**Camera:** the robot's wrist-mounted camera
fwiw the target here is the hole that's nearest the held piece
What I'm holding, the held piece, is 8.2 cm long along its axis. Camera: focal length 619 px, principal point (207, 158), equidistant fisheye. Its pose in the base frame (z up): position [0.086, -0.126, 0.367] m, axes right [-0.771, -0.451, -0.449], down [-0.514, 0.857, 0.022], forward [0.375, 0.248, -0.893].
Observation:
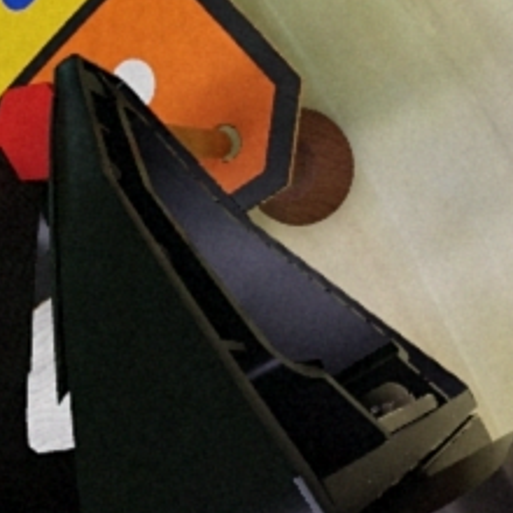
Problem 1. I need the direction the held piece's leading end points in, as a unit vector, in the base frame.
[0.04, 0.06, -1.00]

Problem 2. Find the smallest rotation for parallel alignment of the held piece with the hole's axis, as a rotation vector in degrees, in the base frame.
[-3, 2, 0]

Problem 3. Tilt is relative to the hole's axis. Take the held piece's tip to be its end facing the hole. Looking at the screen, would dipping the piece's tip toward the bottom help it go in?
No

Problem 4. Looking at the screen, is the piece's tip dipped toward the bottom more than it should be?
Yes

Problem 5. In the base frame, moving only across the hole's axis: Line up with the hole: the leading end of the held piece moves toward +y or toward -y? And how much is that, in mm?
-y, 0.8 mm

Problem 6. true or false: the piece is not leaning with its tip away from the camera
false

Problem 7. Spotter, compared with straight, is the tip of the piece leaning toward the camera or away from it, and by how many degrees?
Away from the camera, 4°
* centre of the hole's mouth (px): (224, 142)
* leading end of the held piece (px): (220, 144)
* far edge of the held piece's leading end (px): (207, 144)
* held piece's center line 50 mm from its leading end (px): (128, 138)
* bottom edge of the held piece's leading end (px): (220, 159)
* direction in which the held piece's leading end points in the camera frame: [0.39, 0.00, 0.92]
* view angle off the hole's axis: 25 degrees
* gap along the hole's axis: 0.7 mm
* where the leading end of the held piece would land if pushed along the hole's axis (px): (221, 144)
